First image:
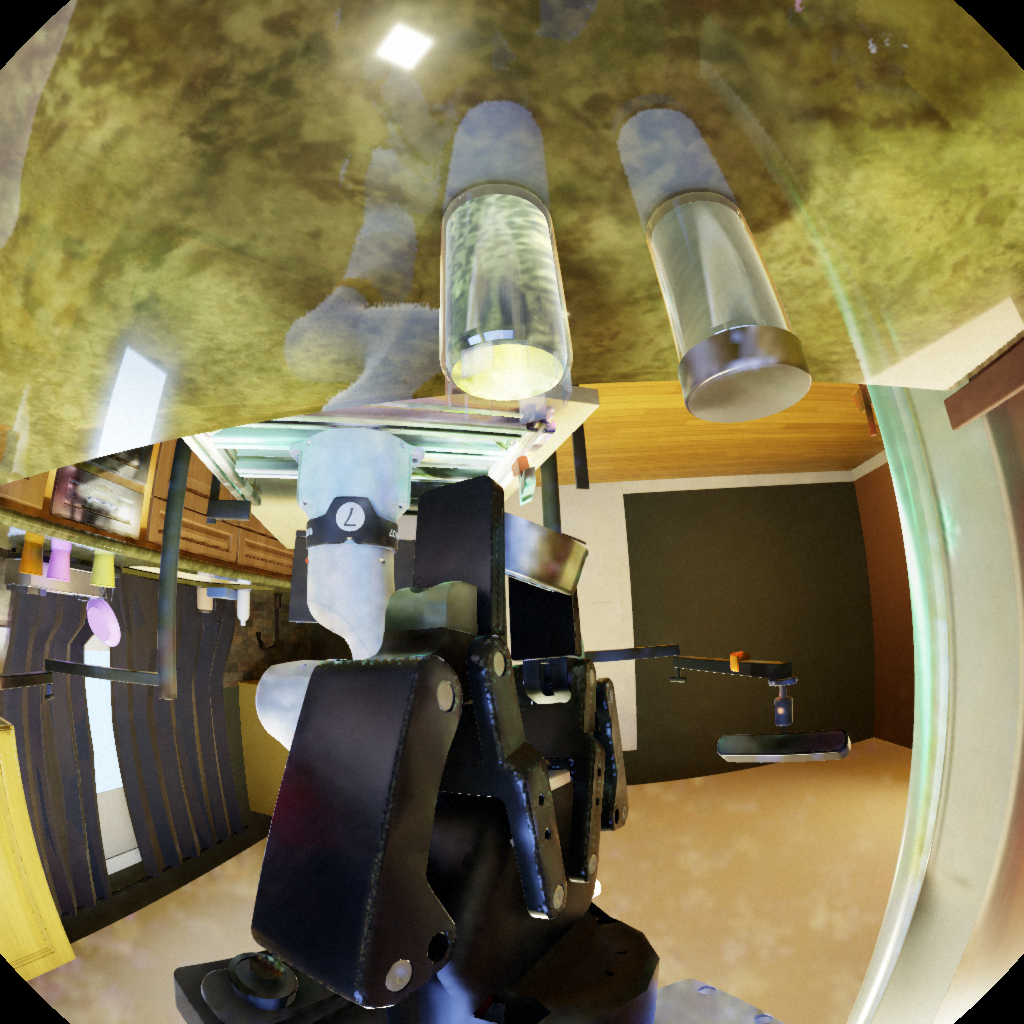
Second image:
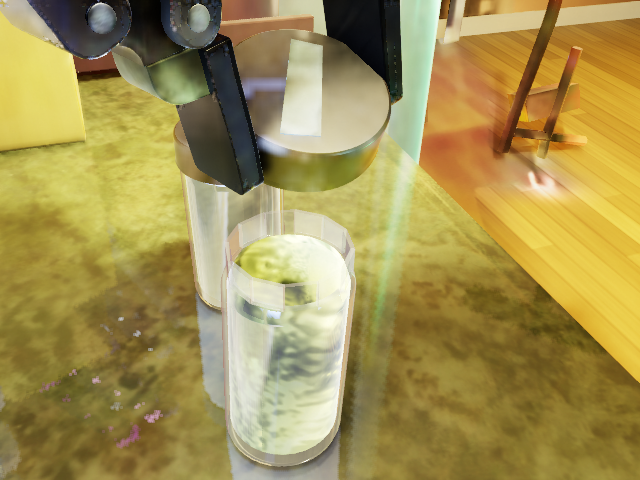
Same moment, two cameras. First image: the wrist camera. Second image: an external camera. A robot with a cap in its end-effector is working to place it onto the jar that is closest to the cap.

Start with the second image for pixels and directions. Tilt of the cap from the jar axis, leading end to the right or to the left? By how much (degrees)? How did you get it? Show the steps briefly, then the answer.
Leading end at (296, 124)
10 mm back along its center line: (303, 97)
If it were straight, that would be at (296, 88)
The difference has a component of 6.2 px to the right
At about 3.92 px/mm, that's 6.2 / 3.92 = 1.6 mm
Its rear end leans asin(1.6 / 10) = 9° that way, so its leading end points to the left
Final answer: Left, 9°
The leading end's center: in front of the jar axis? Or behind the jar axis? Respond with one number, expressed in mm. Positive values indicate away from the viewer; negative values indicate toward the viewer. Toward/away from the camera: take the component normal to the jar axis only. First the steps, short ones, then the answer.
The second image: leading end at (296, 124), jar at (289, 245)
The first image: leading end at (513, 526), jar at (508, 399)
Let g be the gap along the axis, d the offset away from the second image's camera, and s the offset to the right in the second image
s ≈ 1.7 mm
In the second image it looks 32.2 mm out along the axis: 0.8 g + 0.6 d = 32.2
In the first image it looks 0.1 mm across the axis (right is positive): 0.97 d - 0.24 s = 0.1
Solving: g = 39.9 mm, d = 0.5 mm
Final answer: +0.5
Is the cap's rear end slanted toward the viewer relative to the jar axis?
Yes
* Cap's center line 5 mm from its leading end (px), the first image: (507, 543)
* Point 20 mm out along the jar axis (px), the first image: (510, 459)
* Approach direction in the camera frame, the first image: [-0.04, -0.97, 0.24]
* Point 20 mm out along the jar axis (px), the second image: (289, 188)
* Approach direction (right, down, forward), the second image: [-0.03, 0.81, 0.59]
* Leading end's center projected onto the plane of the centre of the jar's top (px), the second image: (295, 244)
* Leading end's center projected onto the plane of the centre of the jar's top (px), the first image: (508, 401)
